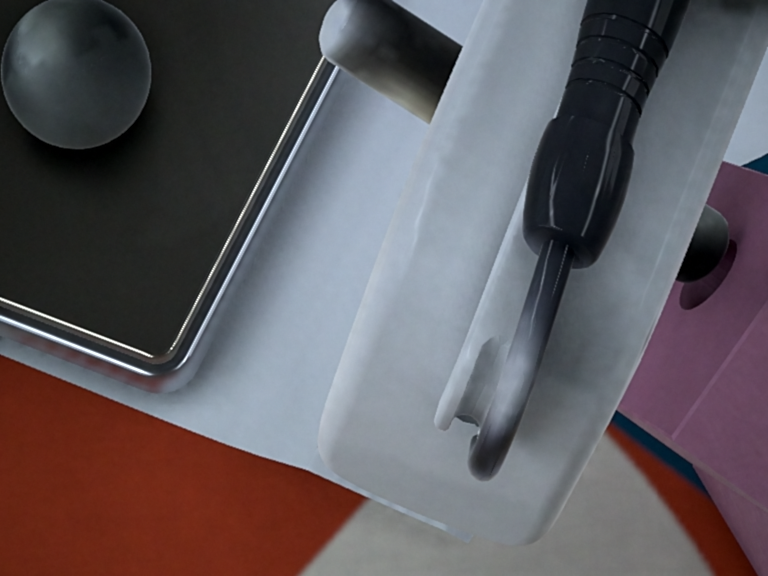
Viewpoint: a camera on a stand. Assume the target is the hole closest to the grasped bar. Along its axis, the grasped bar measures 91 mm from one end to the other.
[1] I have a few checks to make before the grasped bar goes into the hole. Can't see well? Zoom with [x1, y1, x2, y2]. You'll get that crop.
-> [578, 170, 768, 360]
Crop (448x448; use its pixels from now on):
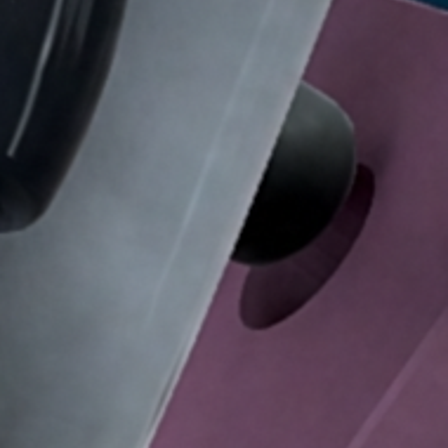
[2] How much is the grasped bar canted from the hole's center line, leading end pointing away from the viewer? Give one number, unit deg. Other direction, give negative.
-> 6
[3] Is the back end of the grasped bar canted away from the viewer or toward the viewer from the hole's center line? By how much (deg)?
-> toward, 6°
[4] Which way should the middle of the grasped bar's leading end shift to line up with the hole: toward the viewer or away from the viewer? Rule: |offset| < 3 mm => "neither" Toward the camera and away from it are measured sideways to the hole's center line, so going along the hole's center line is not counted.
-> neither
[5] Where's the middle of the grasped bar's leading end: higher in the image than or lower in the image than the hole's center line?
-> higher
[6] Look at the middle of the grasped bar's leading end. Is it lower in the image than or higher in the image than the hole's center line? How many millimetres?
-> higher, 3.3 mm
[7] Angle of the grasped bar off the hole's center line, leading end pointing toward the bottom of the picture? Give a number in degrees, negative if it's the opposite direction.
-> -4
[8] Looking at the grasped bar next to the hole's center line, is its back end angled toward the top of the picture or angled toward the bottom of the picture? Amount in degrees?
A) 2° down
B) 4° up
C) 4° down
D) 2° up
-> C
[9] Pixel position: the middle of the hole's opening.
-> (306, 246)
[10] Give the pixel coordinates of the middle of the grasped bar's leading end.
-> (322, 207)
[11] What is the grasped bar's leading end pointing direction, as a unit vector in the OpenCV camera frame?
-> [0.80, 0.48, 0.37]
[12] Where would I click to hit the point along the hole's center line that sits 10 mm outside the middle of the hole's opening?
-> (213, 177)
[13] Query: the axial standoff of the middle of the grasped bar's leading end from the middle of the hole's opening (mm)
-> 1.0 mm
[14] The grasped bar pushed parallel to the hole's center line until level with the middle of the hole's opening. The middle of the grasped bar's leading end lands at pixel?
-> (332, 214)
